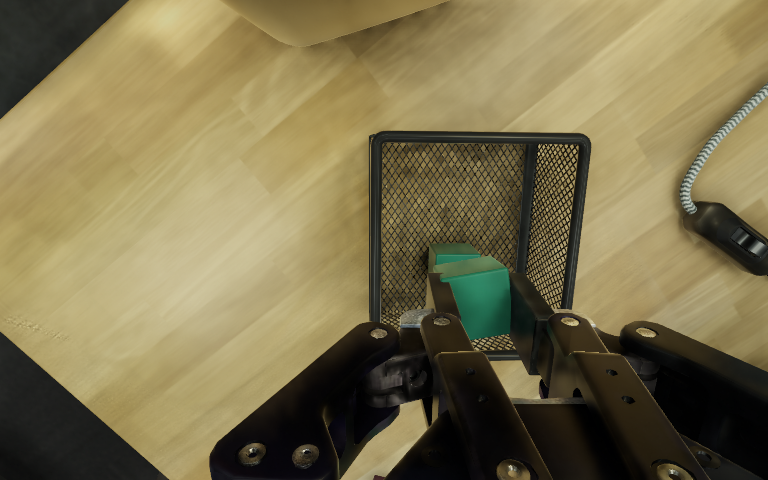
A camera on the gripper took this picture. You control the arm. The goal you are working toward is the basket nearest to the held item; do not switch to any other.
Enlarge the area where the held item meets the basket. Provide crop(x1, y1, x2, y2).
crop(250, 50, 650, 450)
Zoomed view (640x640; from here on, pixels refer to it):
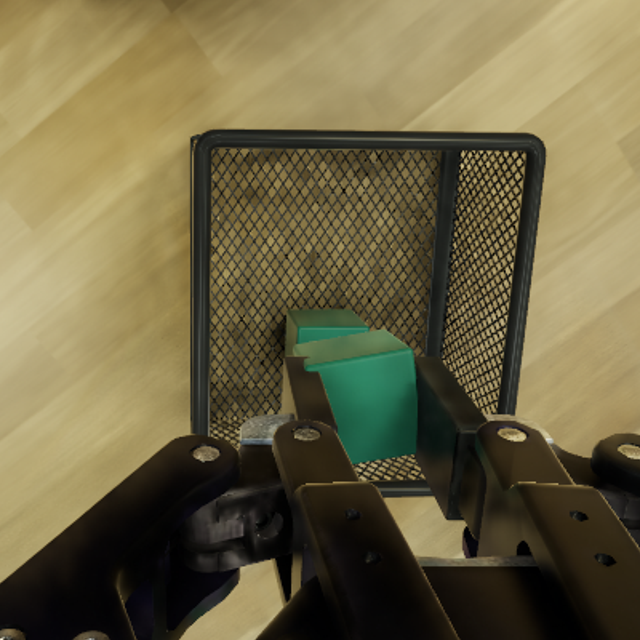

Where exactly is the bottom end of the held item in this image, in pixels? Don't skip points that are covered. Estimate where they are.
(345, 382)

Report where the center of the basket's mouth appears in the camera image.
(361, 327)

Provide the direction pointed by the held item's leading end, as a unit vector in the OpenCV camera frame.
[0.01, -0.16, 0.99]

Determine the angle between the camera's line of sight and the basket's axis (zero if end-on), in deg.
21.8°

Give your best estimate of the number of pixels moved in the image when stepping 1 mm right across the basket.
3.3

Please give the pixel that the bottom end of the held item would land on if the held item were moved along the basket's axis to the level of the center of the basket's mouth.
(328, 356)

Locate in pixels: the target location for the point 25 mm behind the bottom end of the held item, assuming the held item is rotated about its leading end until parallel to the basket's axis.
(370, 419)

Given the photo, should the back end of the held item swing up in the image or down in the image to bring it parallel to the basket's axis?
down

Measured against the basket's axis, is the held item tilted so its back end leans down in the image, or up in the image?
up

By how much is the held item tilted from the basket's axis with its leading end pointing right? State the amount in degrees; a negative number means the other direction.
3.4

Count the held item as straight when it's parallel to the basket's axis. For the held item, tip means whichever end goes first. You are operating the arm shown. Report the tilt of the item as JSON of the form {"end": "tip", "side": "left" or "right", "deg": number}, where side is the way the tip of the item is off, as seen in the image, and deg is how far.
{"end": "tip", "side": "right", "deg": 3.4}

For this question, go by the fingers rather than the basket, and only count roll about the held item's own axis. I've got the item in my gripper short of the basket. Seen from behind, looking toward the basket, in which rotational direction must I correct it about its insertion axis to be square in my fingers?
Clockwise

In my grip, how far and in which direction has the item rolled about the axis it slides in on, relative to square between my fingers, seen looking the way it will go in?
9.3° counterclockwise

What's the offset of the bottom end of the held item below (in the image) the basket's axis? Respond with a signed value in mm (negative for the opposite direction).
9.0

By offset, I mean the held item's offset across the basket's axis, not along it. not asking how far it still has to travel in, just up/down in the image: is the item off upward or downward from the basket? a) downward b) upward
a
